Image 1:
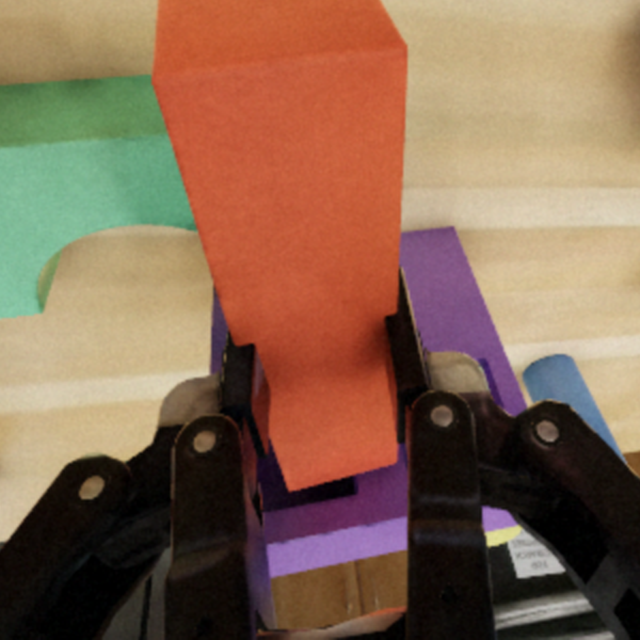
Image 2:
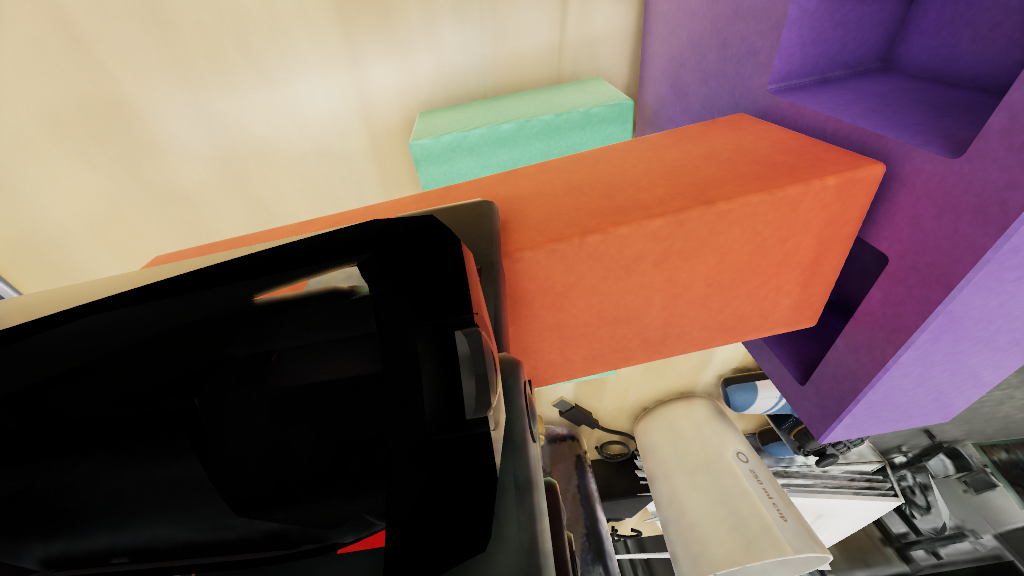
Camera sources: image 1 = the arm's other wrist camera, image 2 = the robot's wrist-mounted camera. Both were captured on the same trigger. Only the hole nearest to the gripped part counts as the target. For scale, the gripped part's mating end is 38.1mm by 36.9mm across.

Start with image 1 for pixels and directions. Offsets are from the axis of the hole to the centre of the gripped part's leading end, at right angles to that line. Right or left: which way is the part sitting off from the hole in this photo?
right
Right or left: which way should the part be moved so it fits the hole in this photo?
left
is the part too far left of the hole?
no
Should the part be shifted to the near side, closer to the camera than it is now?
Yes
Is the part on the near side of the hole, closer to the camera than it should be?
No
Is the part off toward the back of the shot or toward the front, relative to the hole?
Toward the back
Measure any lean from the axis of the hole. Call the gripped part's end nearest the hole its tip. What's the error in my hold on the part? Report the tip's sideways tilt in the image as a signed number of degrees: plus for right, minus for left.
2°
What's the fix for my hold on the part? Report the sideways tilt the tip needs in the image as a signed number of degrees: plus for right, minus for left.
-2°
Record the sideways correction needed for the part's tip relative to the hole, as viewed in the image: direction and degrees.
Left, 2°
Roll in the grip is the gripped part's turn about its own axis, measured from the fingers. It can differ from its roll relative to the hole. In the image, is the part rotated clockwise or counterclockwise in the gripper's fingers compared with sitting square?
counterclockwise
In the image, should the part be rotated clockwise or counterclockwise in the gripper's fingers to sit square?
clockwise
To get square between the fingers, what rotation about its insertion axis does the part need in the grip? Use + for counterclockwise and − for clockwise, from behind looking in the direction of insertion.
-7°
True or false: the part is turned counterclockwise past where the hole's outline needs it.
True
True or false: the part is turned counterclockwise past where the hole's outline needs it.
True
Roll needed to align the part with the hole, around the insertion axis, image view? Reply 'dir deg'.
cw 3
